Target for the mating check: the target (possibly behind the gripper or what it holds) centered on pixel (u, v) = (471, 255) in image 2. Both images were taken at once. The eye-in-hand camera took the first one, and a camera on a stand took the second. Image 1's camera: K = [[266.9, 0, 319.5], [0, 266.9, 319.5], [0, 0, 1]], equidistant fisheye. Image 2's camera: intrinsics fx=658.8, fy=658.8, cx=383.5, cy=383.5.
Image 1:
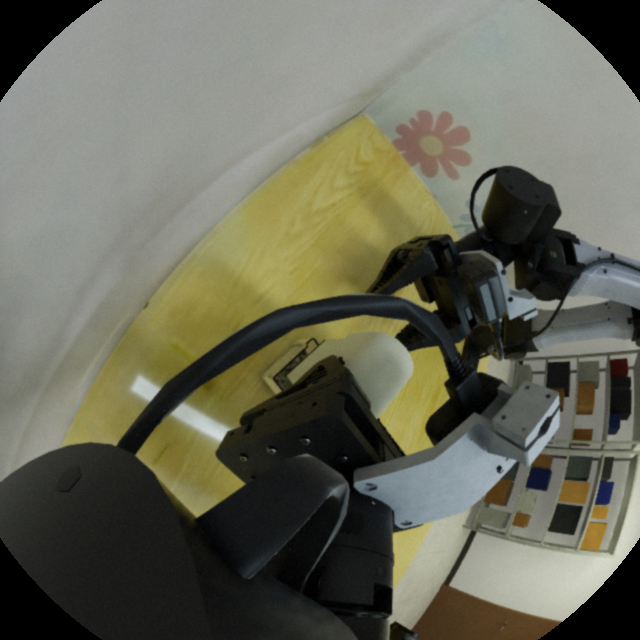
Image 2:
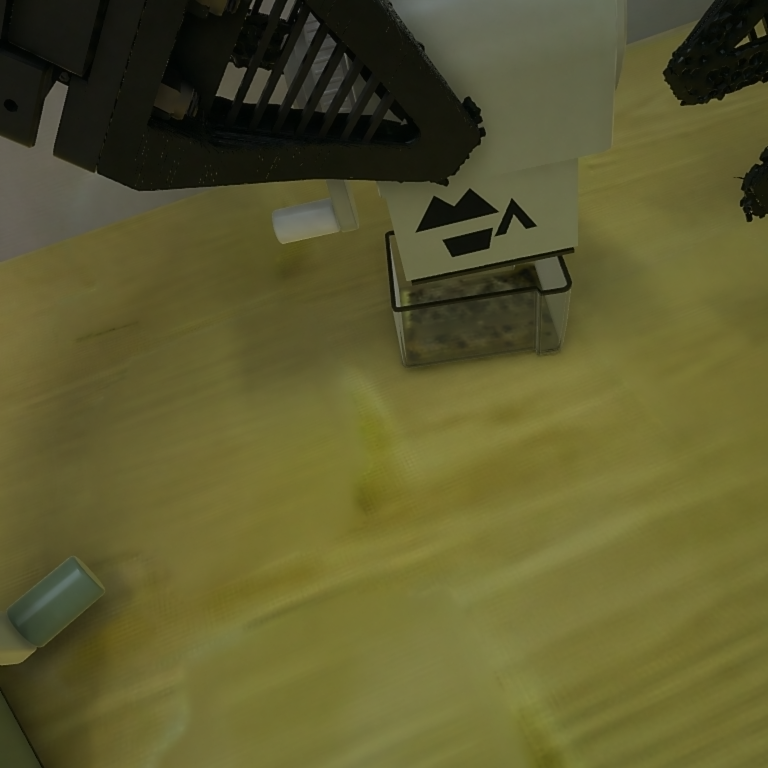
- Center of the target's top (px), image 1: (307, 375)
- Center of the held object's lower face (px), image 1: (321, 377)
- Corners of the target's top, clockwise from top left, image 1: (270, 376), (314, 336), (339, 373), (300, 414)
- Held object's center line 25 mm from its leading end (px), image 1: (337, 380)
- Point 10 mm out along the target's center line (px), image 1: (313, 376)
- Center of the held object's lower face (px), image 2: (478, 220)
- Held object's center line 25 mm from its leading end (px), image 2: (469, 147)
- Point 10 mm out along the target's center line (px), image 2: (469, 230)
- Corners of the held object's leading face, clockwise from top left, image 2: (396, 194), (541, 162), (578, 252), (407, 286)
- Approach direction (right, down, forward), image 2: [0.17, 0.64, 0.75]
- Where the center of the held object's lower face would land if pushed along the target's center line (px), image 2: (481, 260)
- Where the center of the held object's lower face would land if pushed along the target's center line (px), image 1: (311, 376)
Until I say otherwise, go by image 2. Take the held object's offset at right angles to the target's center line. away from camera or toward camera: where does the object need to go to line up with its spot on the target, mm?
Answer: away from camera, 3.3 mm
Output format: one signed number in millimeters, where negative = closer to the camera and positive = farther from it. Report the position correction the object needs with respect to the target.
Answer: 3.3
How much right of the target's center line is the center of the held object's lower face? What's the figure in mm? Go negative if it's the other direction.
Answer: 3.1
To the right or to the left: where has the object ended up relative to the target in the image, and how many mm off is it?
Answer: To the right, 3.1 mm
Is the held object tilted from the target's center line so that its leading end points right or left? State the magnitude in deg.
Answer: 3° right
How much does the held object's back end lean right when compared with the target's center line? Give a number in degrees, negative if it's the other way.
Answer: -3
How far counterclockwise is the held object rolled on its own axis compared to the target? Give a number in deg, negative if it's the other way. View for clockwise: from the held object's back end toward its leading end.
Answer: 0
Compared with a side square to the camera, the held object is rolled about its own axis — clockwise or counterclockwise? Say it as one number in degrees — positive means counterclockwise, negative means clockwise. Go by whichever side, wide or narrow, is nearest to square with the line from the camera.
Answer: 4
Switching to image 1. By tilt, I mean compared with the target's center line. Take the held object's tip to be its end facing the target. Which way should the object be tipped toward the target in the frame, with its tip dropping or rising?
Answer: dropping
